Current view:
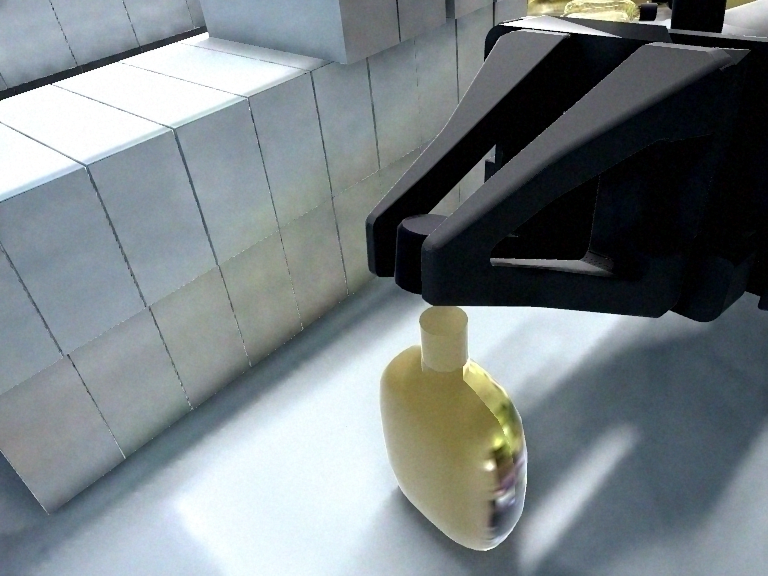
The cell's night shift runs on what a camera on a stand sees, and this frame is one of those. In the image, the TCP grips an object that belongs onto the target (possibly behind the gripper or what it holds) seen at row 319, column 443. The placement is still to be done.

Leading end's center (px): (427, 282)
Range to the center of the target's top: 14.5 cm
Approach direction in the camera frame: [0.10, 0.79, 0.61]
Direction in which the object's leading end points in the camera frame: [-0.04, 0.89, 0.45]
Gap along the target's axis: 11 mm
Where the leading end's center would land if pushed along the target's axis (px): (429, 318)
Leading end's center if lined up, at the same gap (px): (441, 283)
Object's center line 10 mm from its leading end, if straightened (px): (424, 245)

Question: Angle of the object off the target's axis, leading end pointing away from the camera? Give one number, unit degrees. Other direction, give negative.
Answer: -11

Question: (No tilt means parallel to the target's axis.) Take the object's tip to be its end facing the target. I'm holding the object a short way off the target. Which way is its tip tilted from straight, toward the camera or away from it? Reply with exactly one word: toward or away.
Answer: toward

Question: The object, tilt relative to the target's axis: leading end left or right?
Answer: Left

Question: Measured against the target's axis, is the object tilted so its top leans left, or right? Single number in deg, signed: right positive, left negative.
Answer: 8

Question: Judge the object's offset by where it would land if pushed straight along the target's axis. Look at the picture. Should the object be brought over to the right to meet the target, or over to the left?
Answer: right

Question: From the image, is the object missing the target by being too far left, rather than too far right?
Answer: Yes

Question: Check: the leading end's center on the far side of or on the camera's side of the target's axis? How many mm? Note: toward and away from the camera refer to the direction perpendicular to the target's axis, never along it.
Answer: 1 mm to the far side
